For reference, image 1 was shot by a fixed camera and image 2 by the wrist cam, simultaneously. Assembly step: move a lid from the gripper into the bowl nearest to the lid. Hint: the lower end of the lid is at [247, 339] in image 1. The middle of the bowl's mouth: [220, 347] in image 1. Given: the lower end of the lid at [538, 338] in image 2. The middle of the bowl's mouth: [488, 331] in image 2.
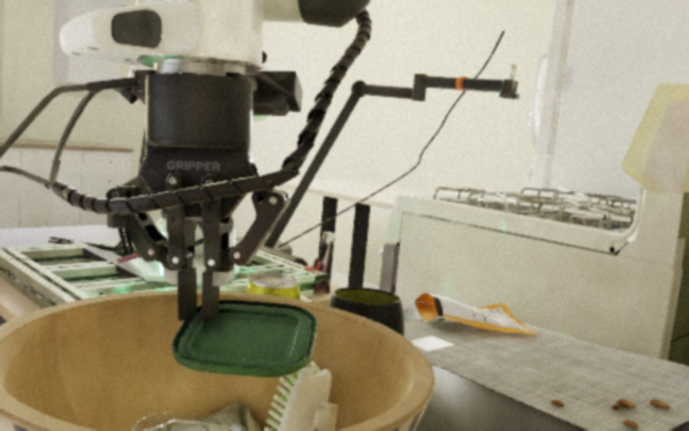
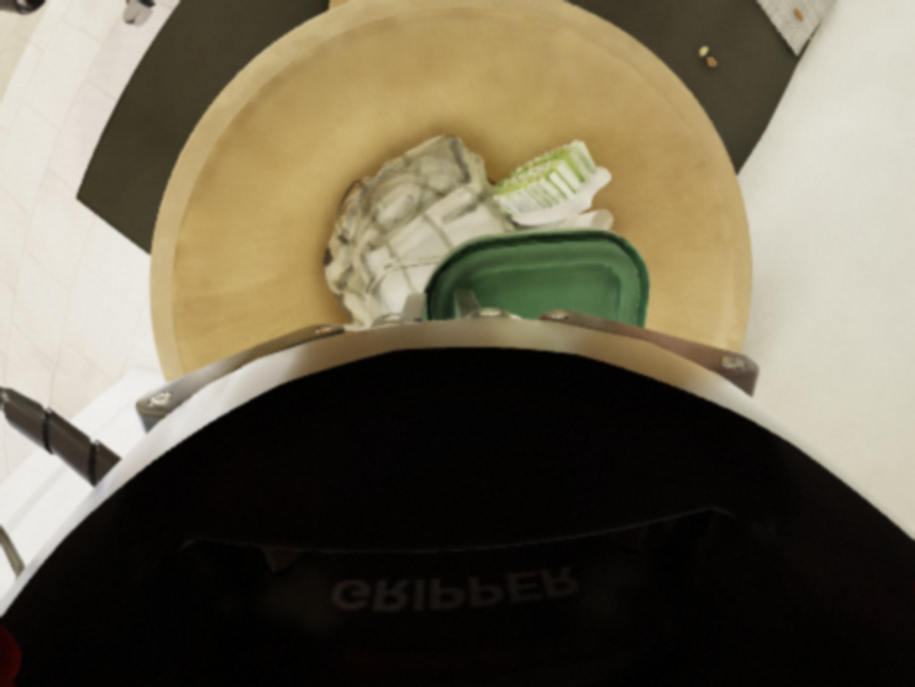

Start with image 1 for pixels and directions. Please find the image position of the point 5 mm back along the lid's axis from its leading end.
[247, 332]
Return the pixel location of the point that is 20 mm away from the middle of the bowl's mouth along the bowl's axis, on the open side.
[222, 320]
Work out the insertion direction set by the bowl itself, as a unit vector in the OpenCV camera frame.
[-0.09, 0.99, 0.13]
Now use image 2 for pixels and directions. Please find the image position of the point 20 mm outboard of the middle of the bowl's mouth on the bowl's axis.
[498, 347]
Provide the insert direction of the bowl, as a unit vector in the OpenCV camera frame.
[-0.12, -0.35, 0.93]
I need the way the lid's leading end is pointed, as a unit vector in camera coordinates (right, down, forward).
[-0.12, -0.51, 0.85]
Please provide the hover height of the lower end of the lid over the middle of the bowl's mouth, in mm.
9 mm
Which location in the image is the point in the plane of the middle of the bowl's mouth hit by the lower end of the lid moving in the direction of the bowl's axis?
[532, 331]
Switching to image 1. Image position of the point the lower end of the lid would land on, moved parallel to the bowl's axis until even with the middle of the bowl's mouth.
[246, 351]
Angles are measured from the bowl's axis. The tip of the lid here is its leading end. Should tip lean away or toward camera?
toward
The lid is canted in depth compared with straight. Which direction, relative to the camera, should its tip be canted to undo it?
Toward the camera
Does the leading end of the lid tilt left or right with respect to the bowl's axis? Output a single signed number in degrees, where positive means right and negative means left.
3
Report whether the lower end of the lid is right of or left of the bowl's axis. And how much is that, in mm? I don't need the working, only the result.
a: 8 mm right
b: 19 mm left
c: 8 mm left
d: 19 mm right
d
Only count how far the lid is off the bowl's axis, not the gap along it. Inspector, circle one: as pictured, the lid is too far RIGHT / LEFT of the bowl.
Right
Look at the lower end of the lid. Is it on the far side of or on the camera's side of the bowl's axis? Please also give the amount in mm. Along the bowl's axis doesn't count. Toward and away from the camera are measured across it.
camera's side, 6 mm
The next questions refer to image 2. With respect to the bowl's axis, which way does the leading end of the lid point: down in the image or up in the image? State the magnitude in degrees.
up, 11°
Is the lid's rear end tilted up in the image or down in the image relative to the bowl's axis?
down
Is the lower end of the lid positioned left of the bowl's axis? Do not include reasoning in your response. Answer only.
no
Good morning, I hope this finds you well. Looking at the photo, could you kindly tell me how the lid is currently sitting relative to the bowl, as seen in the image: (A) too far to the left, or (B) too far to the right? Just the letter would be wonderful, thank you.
B
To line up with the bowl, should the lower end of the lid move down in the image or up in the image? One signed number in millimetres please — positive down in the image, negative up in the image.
-1
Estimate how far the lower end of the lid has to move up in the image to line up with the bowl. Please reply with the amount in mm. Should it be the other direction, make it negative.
1
